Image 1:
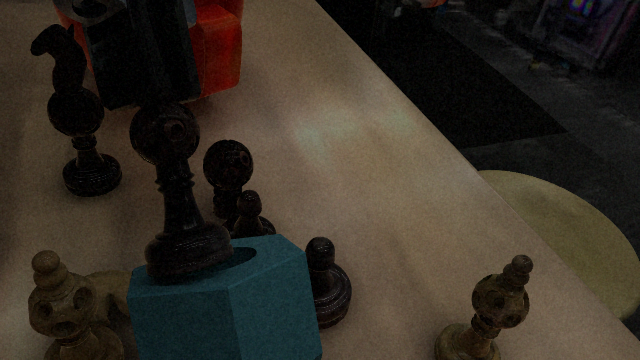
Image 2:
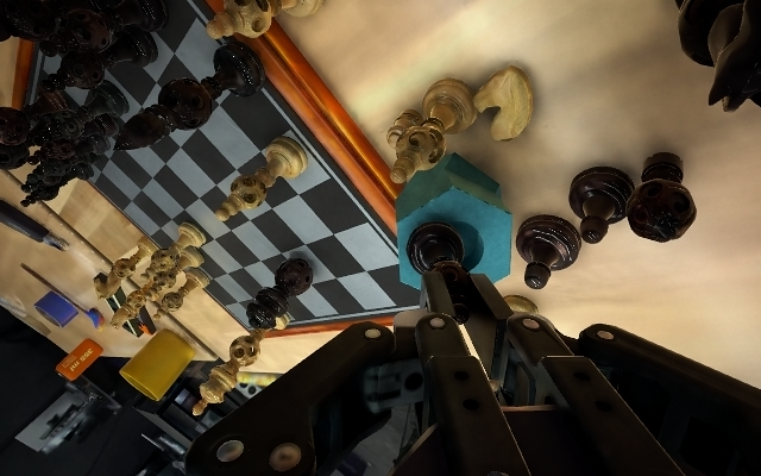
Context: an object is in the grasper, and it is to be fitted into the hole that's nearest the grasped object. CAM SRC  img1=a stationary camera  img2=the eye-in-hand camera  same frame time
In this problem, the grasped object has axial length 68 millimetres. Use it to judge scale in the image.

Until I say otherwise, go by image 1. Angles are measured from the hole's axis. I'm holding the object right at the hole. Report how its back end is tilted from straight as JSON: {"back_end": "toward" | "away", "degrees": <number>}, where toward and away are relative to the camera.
{"back_end": "away", "degrees": 2}
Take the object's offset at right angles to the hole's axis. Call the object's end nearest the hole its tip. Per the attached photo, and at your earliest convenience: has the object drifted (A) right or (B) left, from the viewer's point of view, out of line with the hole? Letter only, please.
B
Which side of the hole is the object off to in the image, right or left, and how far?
Left, 7.7 mm
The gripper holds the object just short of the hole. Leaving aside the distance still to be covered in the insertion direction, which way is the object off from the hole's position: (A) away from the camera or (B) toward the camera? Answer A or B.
B
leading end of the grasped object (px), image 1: [191, 263]
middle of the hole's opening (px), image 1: [215, 260]
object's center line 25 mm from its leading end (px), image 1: [176, 189]
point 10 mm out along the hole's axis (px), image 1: [209, 232]
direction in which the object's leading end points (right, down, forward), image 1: [0.17, 0.98, 0.10]
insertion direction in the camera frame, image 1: [0.16, 0.98, 0.13]
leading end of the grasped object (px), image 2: [433, 247]
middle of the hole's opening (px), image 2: [454, 249]
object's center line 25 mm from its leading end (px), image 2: [441, 268]
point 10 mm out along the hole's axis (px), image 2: [457, 257]
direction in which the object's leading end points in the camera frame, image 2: [-0.01, -0.36, 0.93]
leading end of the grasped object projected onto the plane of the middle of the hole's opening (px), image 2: [433, 245]
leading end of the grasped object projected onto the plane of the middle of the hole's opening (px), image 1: [193, 271]
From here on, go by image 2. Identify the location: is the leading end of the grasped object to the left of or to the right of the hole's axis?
left
